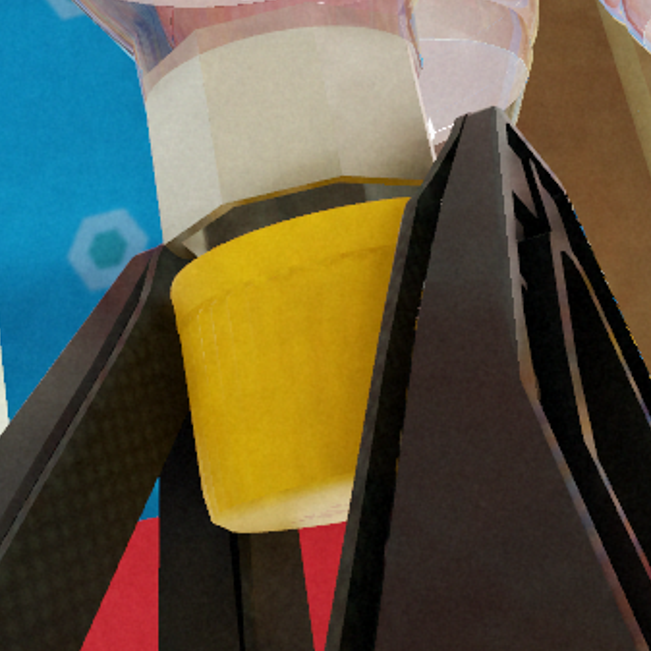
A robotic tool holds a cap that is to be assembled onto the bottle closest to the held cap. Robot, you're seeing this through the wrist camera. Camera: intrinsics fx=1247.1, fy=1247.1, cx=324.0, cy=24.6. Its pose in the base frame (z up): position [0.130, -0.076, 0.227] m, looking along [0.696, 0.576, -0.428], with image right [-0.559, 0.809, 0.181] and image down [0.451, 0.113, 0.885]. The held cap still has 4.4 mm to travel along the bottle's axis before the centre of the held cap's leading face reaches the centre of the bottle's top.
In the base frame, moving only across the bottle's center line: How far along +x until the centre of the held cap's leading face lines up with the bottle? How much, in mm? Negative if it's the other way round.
+4.0
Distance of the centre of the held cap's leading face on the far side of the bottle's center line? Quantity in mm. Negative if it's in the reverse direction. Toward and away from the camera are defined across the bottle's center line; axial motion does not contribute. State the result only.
-2.6
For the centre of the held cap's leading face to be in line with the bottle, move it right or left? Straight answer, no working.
left
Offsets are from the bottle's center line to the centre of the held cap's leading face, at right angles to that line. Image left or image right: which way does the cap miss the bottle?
Image right
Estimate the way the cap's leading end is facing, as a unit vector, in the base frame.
[0.01, 0.01, -1.00]
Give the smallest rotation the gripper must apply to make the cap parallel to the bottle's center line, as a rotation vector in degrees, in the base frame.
[0, 0, 0]
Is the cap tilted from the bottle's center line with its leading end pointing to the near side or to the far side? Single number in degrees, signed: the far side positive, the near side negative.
+1
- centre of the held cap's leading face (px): (354,261)
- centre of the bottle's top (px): (311,227)
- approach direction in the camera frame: [-0.18, -0.89, 0.43]
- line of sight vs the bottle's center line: 74°
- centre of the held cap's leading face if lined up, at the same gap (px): (320,276)
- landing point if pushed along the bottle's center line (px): (345,212)
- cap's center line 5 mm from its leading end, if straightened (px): (366,320)
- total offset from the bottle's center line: 4.1 mm
